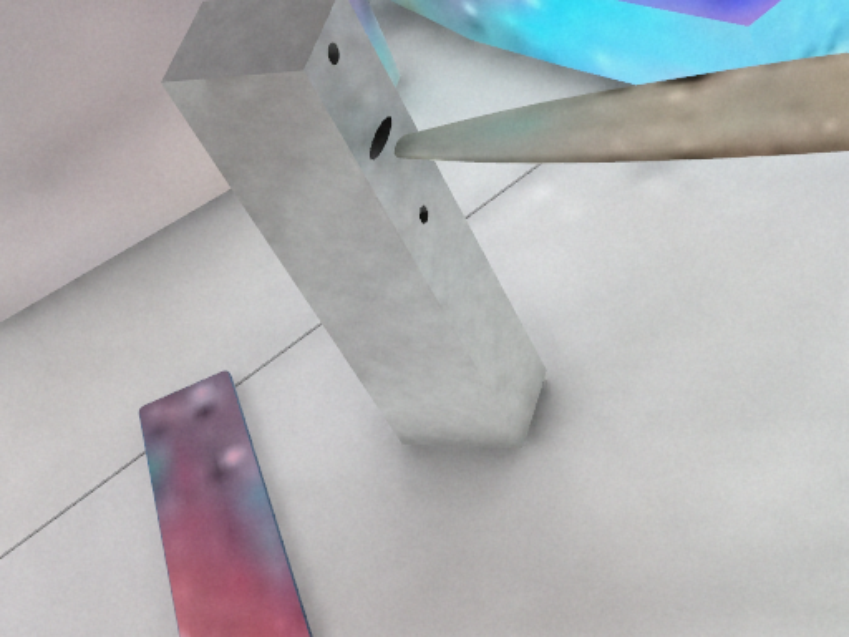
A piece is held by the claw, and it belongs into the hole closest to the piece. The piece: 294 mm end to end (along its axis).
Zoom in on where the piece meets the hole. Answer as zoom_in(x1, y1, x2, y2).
zoom_in(330, 10, 640, 320)
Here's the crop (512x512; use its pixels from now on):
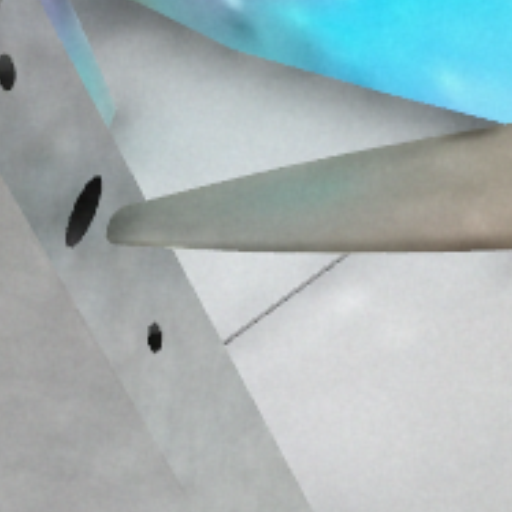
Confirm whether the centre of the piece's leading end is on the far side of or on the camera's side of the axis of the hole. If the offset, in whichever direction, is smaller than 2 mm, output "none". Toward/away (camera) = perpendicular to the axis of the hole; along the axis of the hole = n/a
none
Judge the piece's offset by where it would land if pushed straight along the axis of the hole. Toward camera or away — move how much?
1.2 mm toward the camera.
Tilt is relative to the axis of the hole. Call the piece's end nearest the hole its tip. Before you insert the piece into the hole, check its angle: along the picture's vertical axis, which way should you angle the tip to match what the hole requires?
Up
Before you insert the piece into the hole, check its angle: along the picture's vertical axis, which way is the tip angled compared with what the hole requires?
Down
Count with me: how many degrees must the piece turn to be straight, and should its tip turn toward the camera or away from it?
6 degrees, away from the camera.
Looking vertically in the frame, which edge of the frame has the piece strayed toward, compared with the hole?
The bottom edge
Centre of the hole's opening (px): [84, 211]
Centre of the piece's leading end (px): [110, 226]
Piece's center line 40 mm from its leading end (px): [413, 196]
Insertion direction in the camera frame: [-0.88, 0.00, 0.47]
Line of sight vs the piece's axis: 67°
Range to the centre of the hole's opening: 35.9 cm
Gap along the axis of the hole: 3.0 mm
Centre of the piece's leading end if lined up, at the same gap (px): [105, 210]
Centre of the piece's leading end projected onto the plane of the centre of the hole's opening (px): [89, 227]
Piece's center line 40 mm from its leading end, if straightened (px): [402, 209]
